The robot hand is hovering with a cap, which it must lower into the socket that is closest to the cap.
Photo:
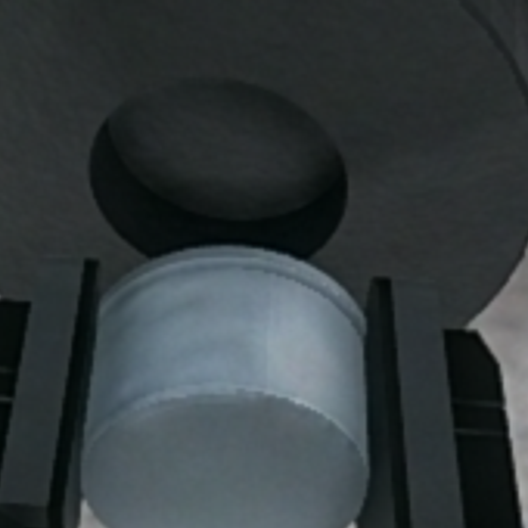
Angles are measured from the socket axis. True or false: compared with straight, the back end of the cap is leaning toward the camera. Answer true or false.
true
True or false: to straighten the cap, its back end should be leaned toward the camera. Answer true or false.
false
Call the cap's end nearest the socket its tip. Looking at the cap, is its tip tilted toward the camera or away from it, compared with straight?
away
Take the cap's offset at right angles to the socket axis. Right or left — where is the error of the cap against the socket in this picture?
Right
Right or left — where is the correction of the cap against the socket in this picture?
Left
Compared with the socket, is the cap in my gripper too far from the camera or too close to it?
It's too close to the camera.
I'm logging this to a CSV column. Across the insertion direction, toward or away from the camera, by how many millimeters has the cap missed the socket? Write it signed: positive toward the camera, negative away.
0.9
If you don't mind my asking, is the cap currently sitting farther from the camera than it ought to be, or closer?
closer
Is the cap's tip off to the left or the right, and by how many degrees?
The left, 6°
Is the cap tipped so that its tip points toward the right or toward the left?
Its tip points toward the left.
